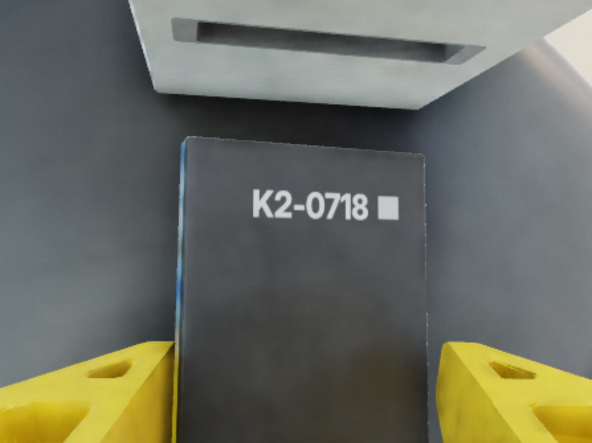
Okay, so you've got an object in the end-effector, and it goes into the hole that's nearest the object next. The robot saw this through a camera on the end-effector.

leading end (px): [309, 148]
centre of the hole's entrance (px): [331, 43]
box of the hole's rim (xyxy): [196, 21, 466, 62]
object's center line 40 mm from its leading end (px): [308, 378]
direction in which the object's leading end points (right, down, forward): [0.01, -0.99, 0.11]
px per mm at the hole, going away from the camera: 2.0
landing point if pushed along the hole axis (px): [311, 46]
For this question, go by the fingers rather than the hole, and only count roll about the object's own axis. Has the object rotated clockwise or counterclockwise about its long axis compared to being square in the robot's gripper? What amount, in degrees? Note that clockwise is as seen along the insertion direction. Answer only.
clockwise, 21°
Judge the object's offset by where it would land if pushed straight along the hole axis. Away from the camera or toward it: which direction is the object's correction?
Toward the camera.
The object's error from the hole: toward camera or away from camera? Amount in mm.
Away from camera, 1 mm.
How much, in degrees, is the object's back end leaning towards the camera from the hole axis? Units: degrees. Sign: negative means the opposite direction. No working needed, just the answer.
1
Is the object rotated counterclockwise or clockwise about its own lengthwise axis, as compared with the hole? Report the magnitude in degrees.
clockwise, 9°
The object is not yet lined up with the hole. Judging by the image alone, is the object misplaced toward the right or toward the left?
Toward the left
